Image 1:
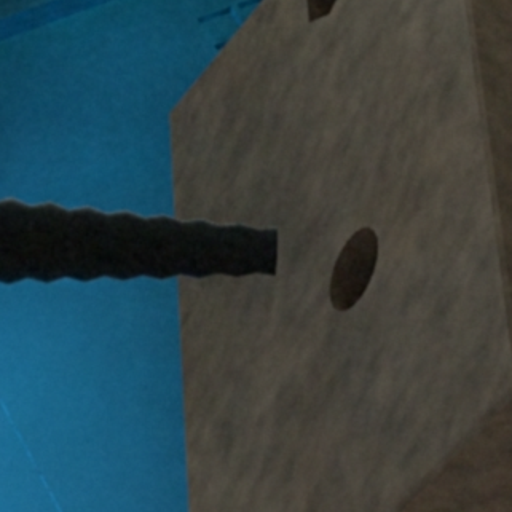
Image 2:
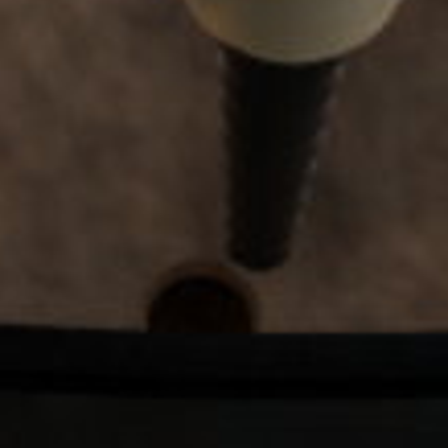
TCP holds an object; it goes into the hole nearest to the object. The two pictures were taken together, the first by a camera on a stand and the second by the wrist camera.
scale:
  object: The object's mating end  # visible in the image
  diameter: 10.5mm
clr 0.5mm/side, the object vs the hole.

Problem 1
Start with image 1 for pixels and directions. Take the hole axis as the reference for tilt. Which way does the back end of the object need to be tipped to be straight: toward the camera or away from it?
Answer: The back end needs to be tipped toward the camera.
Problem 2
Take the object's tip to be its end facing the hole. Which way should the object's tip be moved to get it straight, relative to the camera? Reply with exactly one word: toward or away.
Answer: away
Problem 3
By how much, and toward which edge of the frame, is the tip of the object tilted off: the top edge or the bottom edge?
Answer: 19° toward the top edge
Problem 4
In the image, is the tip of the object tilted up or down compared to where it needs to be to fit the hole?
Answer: up
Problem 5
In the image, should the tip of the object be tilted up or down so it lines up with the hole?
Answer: down
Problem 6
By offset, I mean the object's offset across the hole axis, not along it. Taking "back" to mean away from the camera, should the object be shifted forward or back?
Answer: forward
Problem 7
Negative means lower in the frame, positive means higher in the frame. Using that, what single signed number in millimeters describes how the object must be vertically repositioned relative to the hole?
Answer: +1 mm
